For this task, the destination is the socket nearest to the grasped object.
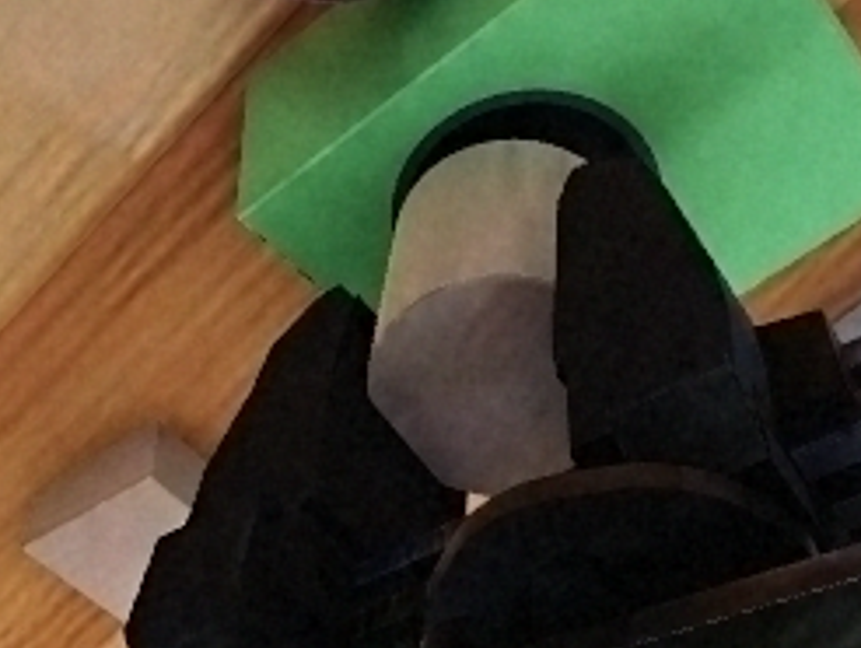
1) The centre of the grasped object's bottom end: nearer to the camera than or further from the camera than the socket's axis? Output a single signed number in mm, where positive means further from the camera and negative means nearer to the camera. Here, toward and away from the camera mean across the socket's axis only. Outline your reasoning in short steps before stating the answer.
Leading end at (515, 246), socket at (528, 211)
Gap along the axis ≈ 7.5 mm
Pushed straight in, it lands at (508, 212)
Its miss has a component of 3.5 px nearer to the camera
Scale that way ≈ 6.57 px/mm
Offset = 3.5 / 6.57 = 0.5 mm
Answer: -0.5
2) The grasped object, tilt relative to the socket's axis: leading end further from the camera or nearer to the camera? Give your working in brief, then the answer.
Leading end at (515, 246)
30 mm back along its center line: (507, 395)
If it were straight, that would be at (547, 411)
The difference has a component of 21.6 px nearer to the camera
At about 7.06 px/mm, that's 21.6 / 7.06 = 3.1 mm
Its back end leans asin(3.1 / 30) = 6° that way, so its leading end points further from the camera
Answer: further
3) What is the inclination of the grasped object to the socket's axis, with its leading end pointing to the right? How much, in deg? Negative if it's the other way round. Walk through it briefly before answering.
Leading end at (515, 246)
30 mm back along its center line: (507, 395)
If it were straight, that would be at (547, 411)
The difference has a component of 35.9 px to the left
At about 9.58 px/mm, that's 35.9 / 9.58 = 3.7 mm
Its back end leans asin(3.7 / 30) = 7° that way, so its leading end points to the right
Answer: +7
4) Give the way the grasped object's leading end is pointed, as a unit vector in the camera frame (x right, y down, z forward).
[0.03, -0.59, 0.80]
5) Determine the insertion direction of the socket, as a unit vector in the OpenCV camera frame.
[-0.11, -0.65, 0.75]
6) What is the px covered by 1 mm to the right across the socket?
7.9
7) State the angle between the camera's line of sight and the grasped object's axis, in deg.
31
